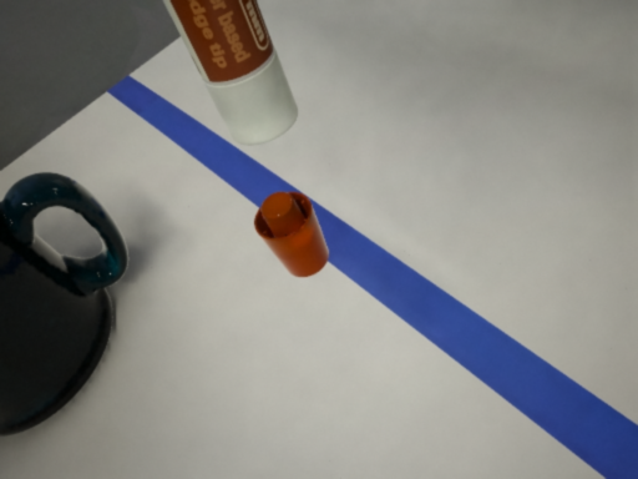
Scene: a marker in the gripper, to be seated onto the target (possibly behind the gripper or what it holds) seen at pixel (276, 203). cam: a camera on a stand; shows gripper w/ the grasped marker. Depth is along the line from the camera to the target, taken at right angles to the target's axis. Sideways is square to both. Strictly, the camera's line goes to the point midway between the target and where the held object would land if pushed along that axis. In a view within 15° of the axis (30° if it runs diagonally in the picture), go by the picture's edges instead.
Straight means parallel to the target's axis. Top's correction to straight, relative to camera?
4° toward the camera.

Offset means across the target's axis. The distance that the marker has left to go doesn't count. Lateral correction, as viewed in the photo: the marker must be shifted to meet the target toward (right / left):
Left

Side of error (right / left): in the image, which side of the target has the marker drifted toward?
Right

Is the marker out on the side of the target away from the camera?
No

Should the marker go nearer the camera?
No

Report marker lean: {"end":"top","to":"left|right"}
{"end":"top","to":"right"}
